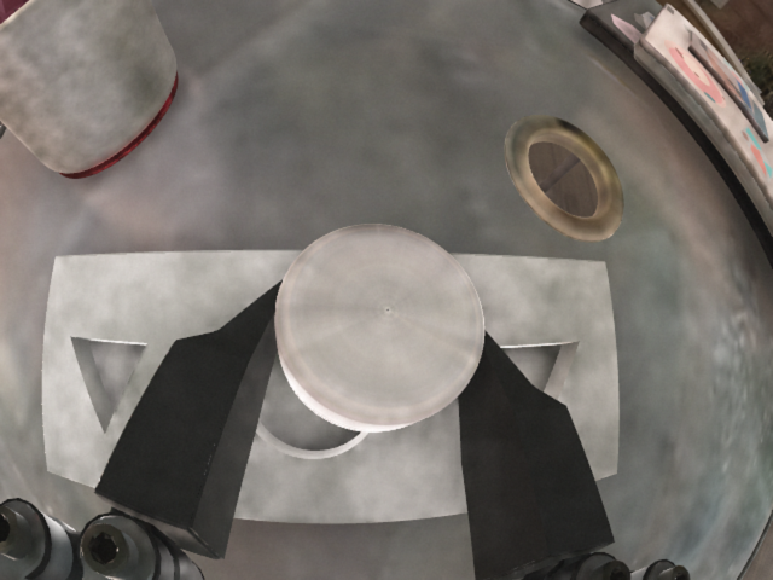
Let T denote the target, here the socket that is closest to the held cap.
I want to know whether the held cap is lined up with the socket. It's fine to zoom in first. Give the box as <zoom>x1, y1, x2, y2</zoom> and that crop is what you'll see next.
<zoom>170, 90, 590, 510</zoom>
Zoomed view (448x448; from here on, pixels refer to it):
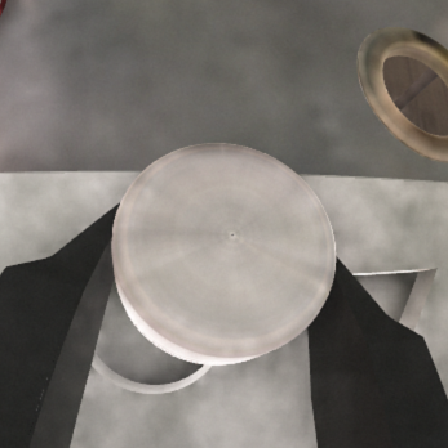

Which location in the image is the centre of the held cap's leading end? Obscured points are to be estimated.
(214, 266)

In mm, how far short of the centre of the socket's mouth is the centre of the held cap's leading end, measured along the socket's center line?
Hard to tell when looking along the axis: about 16 to 27 mm. A side view would help.

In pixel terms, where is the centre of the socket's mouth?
(149, 317)

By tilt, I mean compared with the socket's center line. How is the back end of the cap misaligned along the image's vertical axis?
Tilted up

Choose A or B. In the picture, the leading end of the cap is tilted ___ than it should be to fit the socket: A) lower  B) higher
A

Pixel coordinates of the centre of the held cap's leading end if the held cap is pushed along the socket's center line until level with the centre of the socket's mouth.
(208, 273)

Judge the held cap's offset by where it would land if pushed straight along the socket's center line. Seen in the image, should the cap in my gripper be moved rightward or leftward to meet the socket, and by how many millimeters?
Leftward, 16.1 mm

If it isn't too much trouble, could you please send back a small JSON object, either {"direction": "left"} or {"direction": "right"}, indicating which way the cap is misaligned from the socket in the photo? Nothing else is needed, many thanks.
{"direction": "right"}

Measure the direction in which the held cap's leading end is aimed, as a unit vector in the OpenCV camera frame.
[-0.21, 0.43, 0.88]

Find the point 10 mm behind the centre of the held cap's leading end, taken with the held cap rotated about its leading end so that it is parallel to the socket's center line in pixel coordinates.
(218, 262)

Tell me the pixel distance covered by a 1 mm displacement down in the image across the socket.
3.6

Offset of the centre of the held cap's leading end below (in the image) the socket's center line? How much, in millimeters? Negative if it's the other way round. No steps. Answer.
-12.4

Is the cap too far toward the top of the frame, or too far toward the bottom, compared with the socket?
Too far toward the top

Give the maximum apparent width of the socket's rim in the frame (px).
158

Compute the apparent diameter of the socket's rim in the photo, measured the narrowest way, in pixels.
153

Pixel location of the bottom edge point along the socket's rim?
(149, 393)
